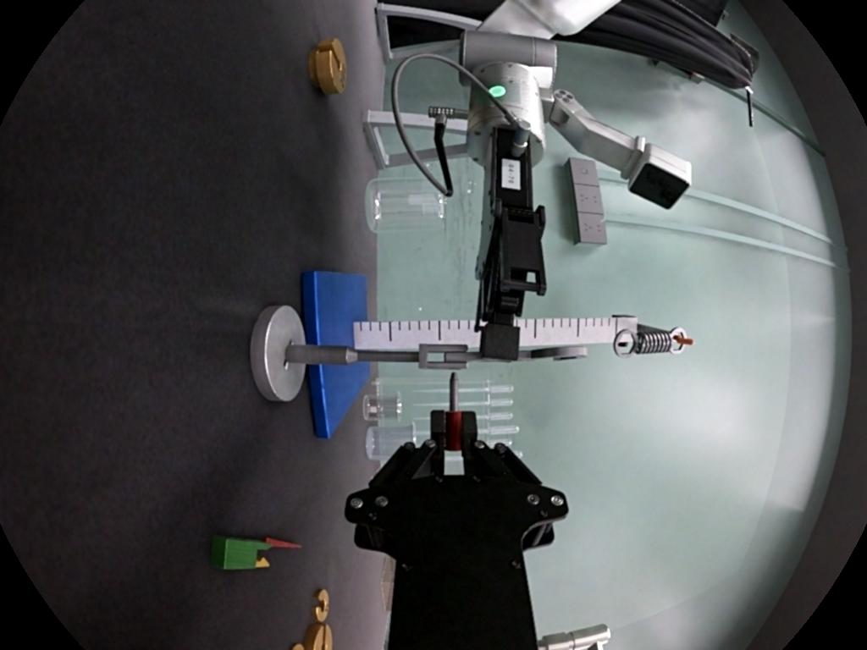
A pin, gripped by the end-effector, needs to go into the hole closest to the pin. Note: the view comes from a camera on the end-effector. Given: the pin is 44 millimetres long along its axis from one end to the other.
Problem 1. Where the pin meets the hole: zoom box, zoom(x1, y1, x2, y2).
zoom(400, 330, 500, 430)
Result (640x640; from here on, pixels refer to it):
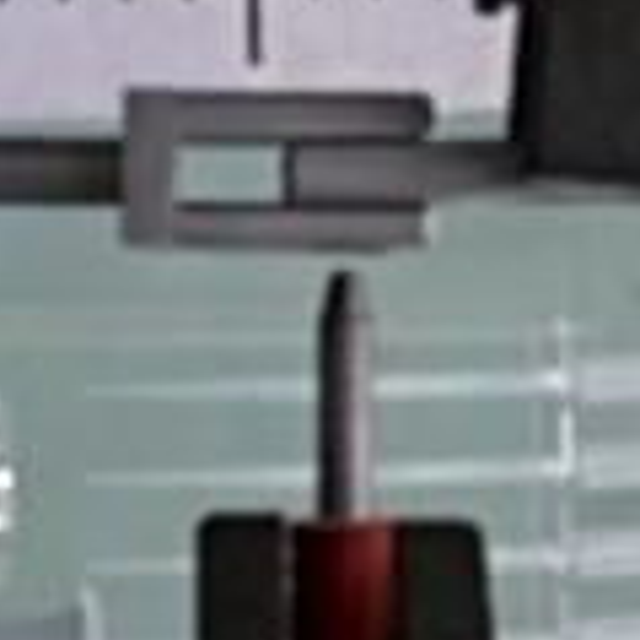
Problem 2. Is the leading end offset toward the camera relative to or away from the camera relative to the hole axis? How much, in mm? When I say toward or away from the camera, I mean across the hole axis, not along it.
Can't tell exactly from this view: probably between 4 mm toward and 26 mm away. I'd look again from closer, or from another side.
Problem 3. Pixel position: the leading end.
(344, 270)
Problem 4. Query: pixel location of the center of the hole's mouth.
(347, 249)
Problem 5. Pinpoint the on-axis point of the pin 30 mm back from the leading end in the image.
(342, 614)
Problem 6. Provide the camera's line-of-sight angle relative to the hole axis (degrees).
86°
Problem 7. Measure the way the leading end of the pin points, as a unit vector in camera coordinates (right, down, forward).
[0.01, -0.98, 0.19]
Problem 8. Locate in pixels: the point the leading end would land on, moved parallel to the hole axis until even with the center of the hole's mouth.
(344, 253)
